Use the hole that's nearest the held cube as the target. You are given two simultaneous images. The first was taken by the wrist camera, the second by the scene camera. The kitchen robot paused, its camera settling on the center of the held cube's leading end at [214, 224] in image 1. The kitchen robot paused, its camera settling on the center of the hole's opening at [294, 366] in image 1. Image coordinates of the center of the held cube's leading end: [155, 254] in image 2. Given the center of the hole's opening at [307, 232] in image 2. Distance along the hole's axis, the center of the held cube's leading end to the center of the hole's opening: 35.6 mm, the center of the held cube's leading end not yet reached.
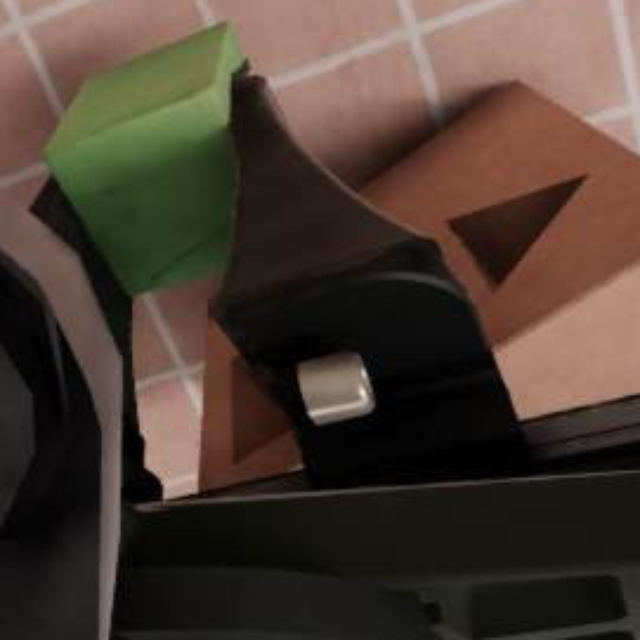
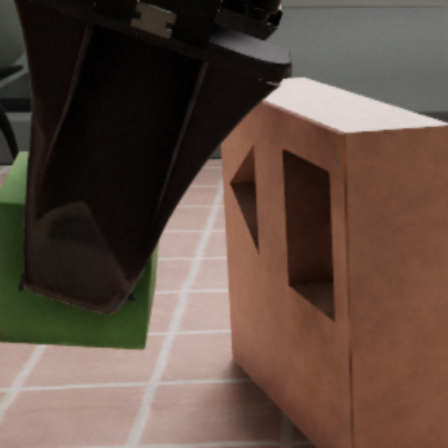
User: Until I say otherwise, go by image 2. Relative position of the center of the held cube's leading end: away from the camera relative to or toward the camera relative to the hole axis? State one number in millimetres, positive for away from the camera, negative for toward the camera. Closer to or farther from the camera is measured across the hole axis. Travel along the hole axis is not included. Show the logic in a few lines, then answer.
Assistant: Image 2: leading end at [155, 254], hole at [307, 232]
Image 1: leading end at [214, 224], hole at [294, 366]
Let g be the gap along the axis, d the offset away from image 2's camera, and s the offset downward in image 2
s ≈ 1.3 mm
In image 2 it looks 36.4 mm out along the axis: 0.95 g + 0.31 d = 36.4
In image 1 it looks 8.1 mm across the axis (right is positive): 0.99 d + 0.12 s = 8.1
Solving: g = 35.7 mm, d = 8.0 mm
So: 8.0
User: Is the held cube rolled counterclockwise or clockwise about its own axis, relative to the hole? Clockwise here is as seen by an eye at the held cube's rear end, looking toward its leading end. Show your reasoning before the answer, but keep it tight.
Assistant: Across its leading end, its midline runs from [150, 318] to [160, 187]
Matched to the hole, that would run from [149, 323] to [161, 184]
So it's rolled about 11° clockwise
So: clockwise
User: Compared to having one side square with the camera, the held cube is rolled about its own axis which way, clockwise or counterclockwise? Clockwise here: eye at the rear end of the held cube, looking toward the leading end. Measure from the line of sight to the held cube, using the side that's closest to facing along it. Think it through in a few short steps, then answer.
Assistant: Across its leading end, its midline runs from [150, 318] to [160, 187]
Square to the camera, that would run from [148, 325] to [162, 183]
So it's rolled about 24° clockwise
So: clockwise
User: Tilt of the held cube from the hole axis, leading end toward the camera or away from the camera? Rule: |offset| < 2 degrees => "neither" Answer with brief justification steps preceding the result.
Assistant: If it were straight, the held cube would be seen about 79° from end-on
It's seen about 92° from end-on
Its rear end leans 92 - 79 = 13° away from the camera, so its leading end points toward the camera
So: toward
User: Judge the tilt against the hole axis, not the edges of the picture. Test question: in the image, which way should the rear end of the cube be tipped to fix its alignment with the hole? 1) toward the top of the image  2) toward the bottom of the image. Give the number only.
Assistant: 2
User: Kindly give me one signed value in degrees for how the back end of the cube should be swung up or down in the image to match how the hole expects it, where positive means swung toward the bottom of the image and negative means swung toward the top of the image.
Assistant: +12°
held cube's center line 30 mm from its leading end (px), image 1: [148, 104]
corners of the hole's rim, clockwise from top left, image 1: [230, 359], [348, 279], [379, 375], [231, 467]
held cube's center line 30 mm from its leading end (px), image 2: [23, 242]
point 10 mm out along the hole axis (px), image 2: [268, 236]
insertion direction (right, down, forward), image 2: [0.90, -0.12, 0.41]
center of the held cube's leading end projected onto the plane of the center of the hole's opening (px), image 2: [298, 239]
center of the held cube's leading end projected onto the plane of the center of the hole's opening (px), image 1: [320, 339]
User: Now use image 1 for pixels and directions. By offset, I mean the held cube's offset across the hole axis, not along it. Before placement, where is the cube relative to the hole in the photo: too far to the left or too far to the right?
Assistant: It's too far to the right.
